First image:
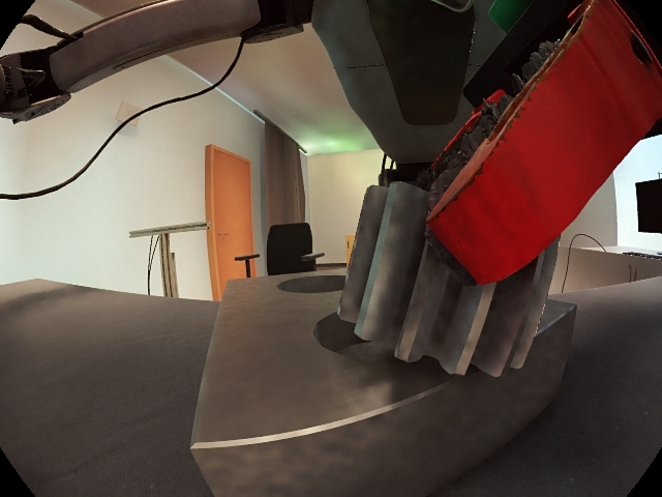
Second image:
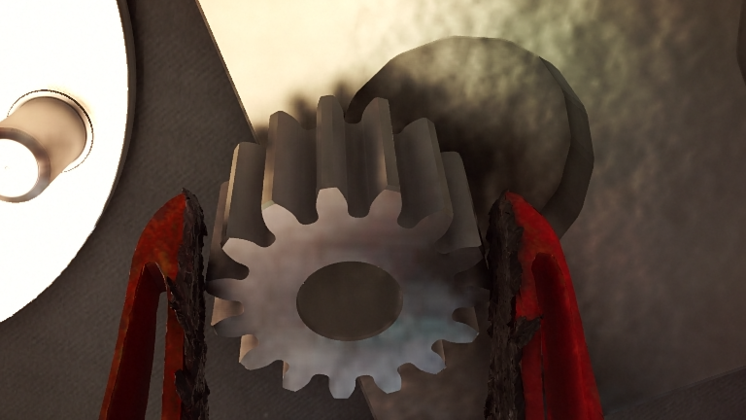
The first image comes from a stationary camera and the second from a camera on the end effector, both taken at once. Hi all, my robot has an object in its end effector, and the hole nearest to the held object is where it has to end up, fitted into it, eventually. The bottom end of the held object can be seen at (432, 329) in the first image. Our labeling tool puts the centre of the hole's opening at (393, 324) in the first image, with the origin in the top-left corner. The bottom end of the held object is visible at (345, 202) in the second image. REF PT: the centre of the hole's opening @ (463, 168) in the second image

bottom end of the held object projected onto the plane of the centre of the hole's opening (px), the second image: (344, 191)
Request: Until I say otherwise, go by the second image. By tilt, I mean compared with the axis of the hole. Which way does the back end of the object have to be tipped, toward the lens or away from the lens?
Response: Toward the lens
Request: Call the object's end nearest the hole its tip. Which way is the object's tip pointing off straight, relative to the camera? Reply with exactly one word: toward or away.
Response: toward
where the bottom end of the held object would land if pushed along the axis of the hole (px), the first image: (430, 354)
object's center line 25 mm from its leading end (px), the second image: (349, 301)
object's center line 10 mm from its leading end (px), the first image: (445, 285)
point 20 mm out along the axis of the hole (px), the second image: (483, 206)
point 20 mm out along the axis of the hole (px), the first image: (392, 256)
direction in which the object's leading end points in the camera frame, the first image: [-0.22, 0.97, 0.07]
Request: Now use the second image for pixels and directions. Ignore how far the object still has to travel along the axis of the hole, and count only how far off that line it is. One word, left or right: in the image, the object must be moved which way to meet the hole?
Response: right
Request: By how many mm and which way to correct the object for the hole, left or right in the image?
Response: 21.4 mm right
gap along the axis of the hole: 6.1 mm
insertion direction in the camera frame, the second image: [-0.06, -0.34, 0.94]
